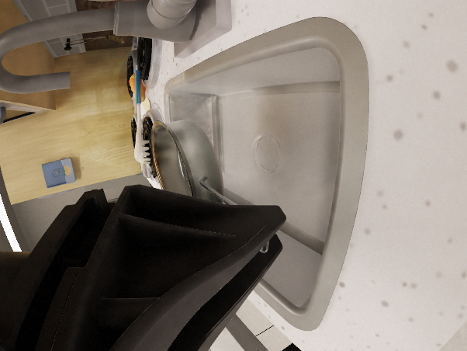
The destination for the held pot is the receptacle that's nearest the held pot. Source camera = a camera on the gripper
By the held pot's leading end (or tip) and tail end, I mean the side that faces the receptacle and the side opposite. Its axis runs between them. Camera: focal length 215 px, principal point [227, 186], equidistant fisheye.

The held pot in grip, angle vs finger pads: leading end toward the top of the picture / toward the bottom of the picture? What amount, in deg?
1° up
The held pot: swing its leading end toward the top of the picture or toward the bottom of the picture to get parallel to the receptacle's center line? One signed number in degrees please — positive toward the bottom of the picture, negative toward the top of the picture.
6
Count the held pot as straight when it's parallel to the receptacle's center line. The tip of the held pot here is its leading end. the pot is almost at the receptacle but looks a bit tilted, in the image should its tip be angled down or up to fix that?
its tip should be angled down.
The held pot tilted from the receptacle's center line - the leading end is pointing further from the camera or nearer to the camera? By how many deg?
0°
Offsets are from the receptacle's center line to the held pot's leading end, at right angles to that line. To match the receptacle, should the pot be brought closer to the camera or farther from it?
Closer
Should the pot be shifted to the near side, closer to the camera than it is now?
Yes
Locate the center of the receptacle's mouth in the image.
[209, 166]
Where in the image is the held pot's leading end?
[198, 167]
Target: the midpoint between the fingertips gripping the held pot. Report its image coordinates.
[281, 227]
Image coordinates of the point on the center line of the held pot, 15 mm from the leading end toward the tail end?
[183, 172]
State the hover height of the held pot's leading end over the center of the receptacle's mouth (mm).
7
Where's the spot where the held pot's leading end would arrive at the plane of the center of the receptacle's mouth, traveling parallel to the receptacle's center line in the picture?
[206, 166]
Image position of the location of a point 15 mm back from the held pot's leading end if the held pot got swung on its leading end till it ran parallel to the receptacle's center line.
[183, 170]
